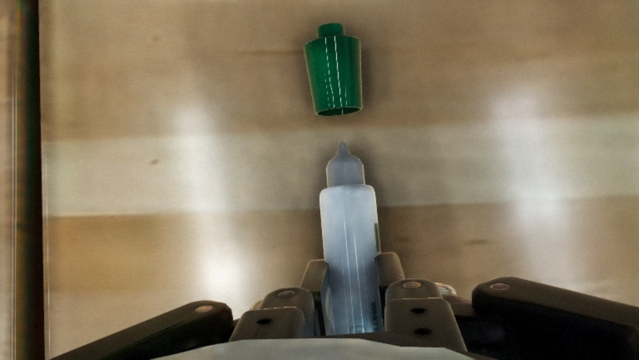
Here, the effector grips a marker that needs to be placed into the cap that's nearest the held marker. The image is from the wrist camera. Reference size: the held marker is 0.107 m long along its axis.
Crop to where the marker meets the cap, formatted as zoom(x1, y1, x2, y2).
zoom(230, 60, 440, 270)
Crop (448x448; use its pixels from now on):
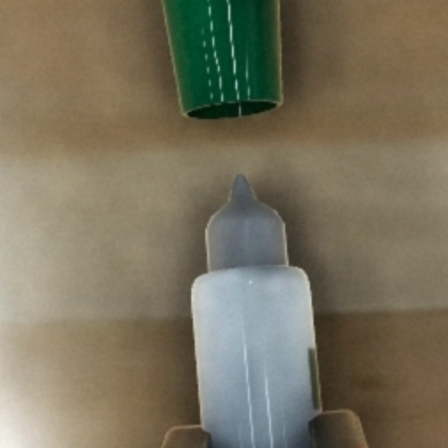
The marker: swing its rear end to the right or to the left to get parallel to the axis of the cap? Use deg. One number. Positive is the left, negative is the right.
-1
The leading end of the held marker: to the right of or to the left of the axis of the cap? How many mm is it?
0 mm
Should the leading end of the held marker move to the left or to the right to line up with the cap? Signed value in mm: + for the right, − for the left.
0
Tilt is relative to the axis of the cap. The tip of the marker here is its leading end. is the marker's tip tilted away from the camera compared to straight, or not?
yes
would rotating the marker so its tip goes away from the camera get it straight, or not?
no
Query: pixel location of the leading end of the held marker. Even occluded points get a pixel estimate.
(240, 174)
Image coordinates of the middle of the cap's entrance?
(232, 110)
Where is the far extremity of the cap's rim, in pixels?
(232, 117)
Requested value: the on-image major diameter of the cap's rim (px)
91 px
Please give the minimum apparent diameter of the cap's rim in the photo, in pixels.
15 px
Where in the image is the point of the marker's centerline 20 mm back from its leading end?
(251, 307)
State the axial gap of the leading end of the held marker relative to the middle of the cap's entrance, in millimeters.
10 mm
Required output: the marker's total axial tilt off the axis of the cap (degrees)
7°
